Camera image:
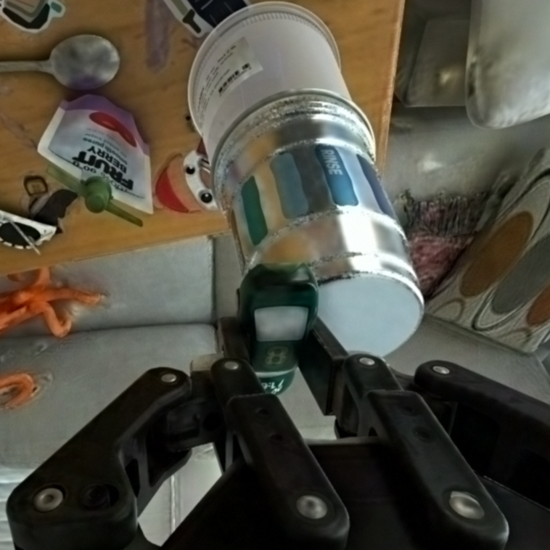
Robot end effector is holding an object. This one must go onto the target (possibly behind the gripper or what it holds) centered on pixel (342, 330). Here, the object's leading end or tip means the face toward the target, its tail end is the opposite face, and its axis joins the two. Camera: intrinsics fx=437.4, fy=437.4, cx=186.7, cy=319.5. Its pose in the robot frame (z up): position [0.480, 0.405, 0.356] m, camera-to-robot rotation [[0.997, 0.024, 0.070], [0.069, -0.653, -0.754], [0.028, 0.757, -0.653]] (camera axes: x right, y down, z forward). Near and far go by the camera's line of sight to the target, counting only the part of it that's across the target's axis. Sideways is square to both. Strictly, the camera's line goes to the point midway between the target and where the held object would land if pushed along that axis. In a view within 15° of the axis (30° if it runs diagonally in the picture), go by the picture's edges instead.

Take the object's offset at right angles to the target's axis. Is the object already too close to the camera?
Yes
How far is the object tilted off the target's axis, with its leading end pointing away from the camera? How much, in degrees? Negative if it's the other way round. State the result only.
-1
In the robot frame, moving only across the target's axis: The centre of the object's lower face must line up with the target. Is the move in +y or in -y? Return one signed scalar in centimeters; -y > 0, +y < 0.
0.61
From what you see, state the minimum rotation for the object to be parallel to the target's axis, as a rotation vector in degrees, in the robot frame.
[-1, 0, 0]
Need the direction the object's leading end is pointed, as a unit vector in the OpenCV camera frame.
[-0.03, -0.77, 0.64]
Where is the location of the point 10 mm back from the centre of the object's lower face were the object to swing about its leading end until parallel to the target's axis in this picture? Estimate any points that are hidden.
(269, 347)
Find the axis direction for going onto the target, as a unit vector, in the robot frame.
[0.00, 0.00, -1.00]
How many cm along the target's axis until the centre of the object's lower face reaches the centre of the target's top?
0.43 cm
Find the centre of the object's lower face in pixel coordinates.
(265, 327)
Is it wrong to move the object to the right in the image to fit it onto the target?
No
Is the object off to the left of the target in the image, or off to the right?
It's off to the left.
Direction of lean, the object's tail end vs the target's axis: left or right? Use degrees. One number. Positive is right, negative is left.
0
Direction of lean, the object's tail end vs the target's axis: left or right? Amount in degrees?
0 degrees
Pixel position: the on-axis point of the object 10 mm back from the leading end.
(269, 347)
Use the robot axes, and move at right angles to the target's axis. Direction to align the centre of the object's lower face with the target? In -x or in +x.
+x
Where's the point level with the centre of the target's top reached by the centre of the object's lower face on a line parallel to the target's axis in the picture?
(263, 319)
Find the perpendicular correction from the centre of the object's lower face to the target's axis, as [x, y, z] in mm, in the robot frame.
[34.7, -6.1, 0.0]
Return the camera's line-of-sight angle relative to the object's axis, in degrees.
53
